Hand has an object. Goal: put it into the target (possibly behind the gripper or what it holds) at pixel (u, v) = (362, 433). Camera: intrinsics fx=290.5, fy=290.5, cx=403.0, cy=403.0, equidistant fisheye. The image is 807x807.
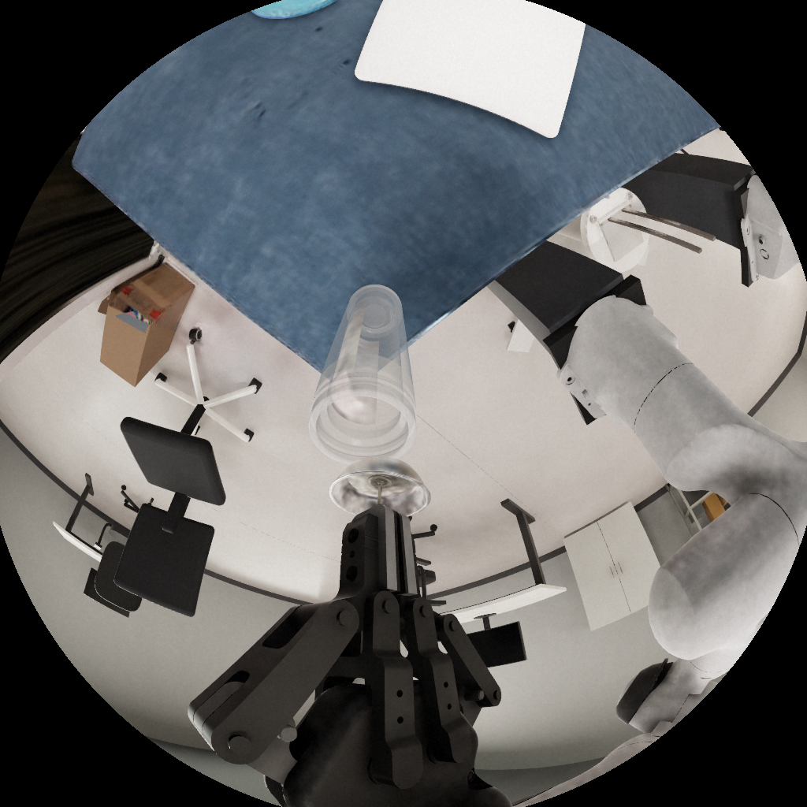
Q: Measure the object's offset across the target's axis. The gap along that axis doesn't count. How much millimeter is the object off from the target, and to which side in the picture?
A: 10.6 mm to the right

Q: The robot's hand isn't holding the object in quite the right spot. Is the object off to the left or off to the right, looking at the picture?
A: It's off to the right.

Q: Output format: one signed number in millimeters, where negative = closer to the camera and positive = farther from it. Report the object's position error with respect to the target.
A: -2.5

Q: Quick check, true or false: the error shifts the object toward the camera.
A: True

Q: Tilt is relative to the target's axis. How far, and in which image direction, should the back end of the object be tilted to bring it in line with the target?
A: 4° to the right

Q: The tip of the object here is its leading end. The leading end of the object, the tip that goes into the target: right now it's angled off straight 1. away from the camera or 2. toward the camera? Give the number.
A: 2
